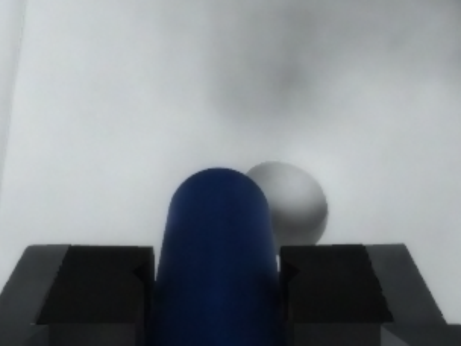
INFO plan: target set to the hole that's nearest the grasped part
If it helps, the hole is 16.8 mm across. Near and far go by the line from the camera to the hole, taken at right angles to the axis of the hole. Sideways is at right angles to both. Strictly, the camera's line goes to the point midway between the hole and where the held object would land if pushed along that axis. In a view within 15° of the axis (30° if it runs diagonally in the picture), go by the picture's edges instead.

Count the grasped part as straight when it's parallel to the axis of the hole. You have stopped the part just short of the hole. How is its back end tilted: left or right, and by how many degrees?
Right, 12°
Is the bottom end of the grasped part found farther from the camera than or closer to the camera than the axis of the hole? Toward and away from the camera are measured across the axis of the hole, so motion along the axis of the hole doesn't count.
Closer
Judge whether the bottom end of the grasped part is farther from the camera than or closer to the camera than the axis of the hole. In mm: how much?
2.1 mm closer
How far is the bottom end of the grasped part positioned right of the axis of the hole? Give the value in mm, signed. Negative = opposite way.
-8.5
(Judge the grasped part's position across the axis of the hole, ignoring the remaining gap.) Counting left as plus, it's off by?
8.5 mm
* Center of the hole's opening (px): (280, 208)
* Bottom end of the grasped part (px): (219, 217)
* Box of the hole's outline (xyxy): [234, 160, 327, 255]
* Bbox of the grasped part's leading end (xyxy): [167, 166, 270, 268]
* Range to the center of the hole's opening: 13.3 cm
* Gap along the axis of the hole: 18.5 mm
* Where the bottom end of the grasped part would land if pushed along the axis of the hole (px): (242, 174)
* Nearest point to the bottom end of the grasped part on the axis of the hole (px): (263, 257)
